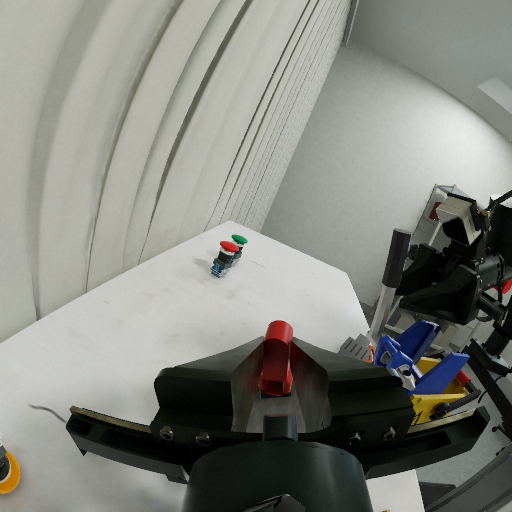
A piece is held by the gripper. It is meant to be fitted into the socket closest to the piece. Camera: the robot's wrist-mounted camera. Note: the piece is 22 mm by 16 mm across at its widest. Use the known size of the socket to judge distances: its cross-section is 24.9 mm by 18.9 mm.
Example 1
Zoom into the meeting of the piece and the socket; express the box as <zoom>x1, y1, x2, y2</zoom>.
<zoom>210, 330, 330, 450</zoom>
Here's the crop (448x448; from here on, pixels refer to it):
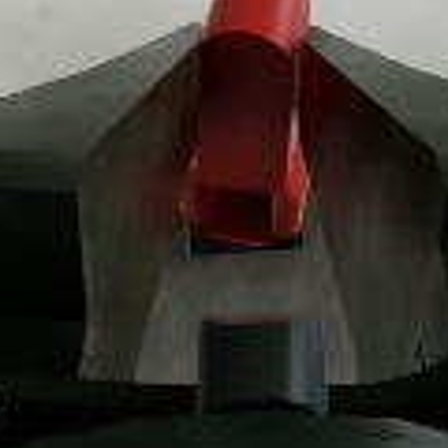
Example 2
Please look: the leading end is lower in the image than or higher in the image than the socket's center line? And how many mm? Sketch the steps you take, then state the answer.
Leading end at [246, 213], socket at [246, 206]
Gap along the axis ≈ 3.1 mm
Pushed straight in, it lands at [245, 216]
Its miss has a component of 9.8 px toward the bottom of the picture
Scale that way ≈ 4.8 px/mm
Offset = 9.8 / 4.8 = 2.0 mm
Answer: lower, 2.0 mm
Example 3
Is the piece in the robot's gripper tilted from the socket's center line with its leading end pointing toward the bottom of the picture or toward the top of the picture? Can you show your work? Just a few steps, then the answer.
Leading end at [246, 213]
50 mm back along its center line: [253, 36]
If it were straight, that would be at [248, 144]
The difference has a component of 116.0 px toward the top of the picture
At about 6.05 px/mm, that's 116.0 / 6.05 = 19.2 mm
Its back end leans asin(19.2 / 50) = 23° that way, so its leading end points toward the bottom of the picture
Answer: down
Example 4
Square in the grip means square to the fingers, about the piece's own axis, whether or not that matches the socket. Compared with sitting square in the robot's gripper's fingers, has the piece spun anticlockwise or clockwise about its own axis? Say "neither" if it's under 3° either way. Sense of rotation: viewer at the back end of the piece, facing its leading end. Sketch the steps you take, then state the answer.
Across its leading end, its midline runs from [215, 207] to [277, 218]
Square in the fingers, that would run from [214, 212] to [277, 213]
So it's rolled about 11° clockwise
Answer: clockwise
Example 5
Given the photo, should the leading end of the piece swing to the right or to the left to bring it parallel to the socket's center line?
right
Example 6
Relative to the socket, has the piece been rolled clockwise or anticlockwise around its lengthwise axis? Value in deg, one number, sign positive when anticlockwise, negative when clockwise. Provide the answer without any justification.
-16
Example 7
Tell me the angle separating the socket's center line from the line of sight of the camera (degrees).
12°
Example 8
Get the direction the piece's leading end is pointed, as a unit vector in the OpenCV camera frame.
[0.02, 0.89, 0.46]
